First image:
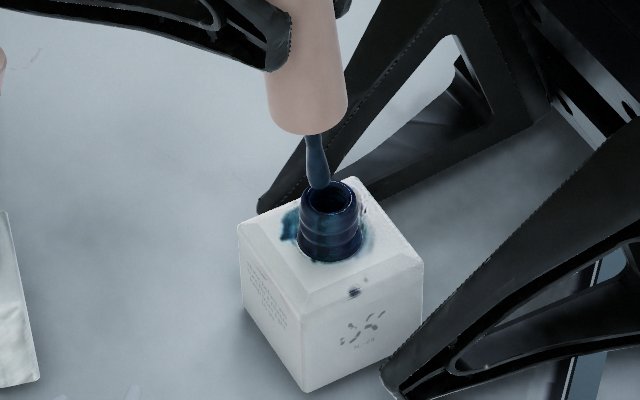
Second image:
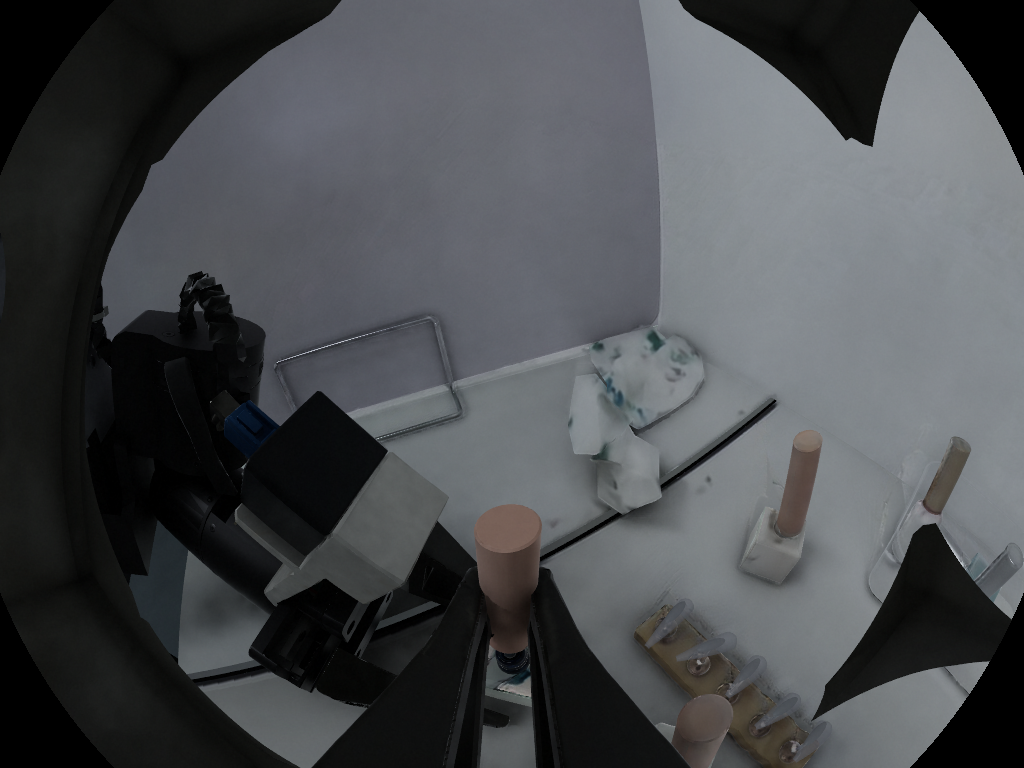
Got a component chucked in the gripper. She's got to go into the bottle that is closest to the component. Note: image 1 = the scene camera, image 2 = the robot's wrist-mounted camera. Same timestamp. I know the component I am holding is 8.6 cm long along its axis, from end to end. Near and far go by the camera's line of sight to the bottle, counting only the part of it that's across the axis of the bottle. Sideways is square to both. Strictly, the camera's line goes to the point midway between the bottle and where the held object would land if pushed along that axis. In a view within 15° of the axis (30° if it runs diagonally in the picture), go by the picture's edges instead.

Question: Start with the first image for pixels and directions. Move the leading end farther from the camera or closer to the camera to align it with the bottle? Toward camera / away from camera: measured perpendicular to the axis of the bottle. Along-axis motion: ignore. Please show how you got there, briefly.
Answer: The first image: leading end at (320, 184), bottle at (328, 197)
The second image: leading end at (509, 653), bottle at (509, 651)
Let g be the gap along the axis, d the offset away from the first image's camera, and s the offset to the right in the first image
s ≈ -1.7 mm
In the first image it looks 2.7 mm out along the axis: 0.67 g + 0.74 d = 2.7
In the second image it looks -0.4 mm across the axis (right is positive): -0.91 d - 0.41 s = -0.4
Solving: g = 2.7 mm, d = 1.2 mm
So: Closer

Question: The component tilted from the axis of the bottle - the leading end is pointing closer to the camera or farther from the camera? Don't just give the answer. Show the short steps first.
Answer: If it were straight, the component would be seen about 43° from end-on
It's seen about 38° from end-on
Its top leans 43 - 38 = 5° closer to the camera, so its leading end points farther from the camera
So: Farther

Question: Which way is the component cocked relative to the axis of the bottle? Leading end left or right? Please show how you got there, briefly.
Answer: Leading end at (320, 184)
50 mm back along its center line: (295, 17)
If it were straight, that would be at (315, 1)
The difference has a component of 20.1 px left
At about 5.4 px/mm, that's 20.1 / 5.4 = 3.7 mm
Its top leans asin(3.7 / 50) = 4° that way, so its leading end points right
So: Right
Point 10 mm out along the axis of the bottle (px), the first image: (327, 163)
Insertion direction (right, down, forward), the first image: [0.02, 0.67, 0.74]
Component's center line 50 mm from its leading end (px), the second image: (508, 600)
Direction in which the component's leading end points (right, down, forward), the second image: [0.00, 0.85, 0.53]
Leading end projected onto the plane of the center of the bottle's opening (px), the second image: (510, 655)
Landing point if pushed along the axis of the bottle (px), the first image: (320, 193)
